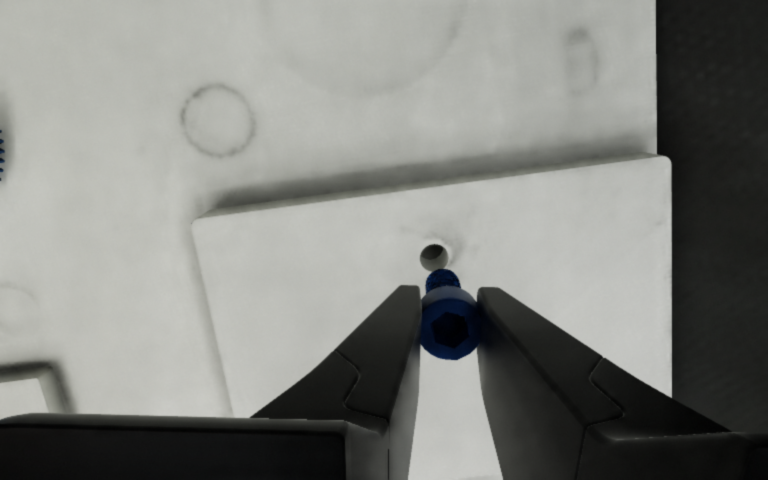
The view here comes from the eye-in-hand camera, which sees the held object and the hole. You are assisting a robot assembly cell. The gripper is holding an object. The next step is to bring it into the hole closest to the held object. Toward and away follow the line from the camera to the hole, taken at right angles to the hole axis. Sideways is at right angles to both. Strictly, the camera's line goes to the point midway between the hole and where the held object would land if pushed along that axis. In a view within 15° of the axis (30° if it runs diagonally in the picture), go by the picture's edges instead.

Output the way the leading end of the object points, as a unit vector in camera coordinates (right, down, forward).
[0.05, -0.23, 0.97]
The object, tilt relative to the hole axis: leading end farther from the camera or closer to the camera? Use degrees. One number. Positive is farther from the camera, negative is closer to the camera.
2
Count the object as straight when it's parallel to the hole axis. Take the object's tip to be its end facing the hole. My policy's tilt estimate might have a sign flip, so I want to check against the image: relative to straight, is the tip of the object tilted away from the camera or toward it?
The tip is tilted away from the camera.
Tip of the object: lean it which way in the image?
Left
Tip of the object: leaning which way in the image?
Right
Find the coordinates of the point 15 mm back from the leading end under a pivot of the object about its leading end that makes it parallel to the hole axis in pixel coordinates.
(450, 307)
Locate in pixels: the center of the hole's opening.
(434, 258)
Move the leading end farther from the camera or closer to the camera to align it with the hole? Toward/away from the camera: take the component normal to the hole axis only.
Farther
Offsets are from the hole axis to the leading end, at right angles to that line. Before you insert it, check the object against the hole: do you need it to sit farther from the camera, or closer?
Farther
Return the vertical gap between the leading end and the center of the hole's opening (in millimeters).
43.2
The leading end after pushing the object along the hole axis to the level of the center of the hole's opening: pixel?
(426, 239)
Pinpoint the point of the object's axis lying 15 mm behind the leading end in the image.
(446, 306)
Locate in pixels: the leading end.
(442, 284)
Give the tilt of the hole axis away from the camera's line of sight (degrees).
17
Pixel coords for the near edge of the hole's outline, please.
(429, 245)
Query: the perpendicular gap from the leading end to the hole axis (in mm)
6.5
